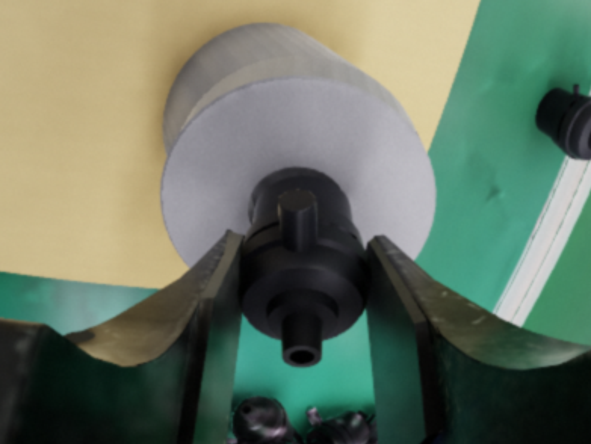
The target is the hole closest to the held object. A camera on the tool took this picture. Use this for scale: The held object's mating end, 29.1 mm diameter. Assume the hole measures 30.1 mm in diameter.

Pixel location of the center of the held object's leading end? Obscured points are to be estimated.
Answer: x=302, y=214
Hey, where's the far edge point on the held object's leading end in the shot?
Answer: x=301, y=248
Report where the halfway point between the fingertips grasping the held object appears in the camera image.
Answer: x=303, y=231
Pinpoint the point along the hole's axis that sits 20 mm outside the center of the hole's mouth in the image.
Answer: x=295, y=248
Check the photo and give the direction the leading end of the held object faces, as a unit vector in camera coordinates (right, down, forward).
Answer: [0.06, -0.50, 0.86]
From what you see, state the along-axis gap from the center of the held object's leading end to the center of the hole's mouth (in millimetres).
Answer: 4.8
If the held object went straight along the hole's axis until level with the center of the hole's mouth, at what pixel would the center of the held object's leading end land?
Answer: x=303, y=206
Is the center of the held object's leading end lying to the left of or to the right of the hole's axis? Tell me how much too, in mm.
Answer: 1.7 mm right
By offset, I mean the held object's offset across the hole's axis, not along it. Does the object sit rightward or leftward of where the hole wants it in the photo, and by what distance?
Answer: Rightward, 1.7 mm
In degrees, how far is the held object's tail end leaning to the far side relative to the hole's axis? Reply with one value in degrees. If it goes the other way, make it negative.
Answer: 10
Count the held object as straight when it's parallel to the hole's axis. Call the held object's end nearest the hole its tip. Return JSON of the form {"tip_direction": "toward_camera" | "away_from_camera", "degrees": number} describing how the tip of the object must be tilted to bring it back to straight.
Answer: {"tip_direction": "away_from_camera", "degrees": 10}
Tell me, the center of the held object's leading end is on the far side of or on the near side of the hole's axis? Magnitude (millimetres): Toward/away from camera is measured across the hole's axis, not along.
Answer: 1.9 mm to the near side
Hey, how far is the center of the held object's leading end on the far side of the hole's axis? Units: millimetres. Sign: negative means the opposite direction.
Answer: -1.9
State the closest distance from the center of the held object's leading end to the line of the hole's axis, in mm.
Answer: 2.5
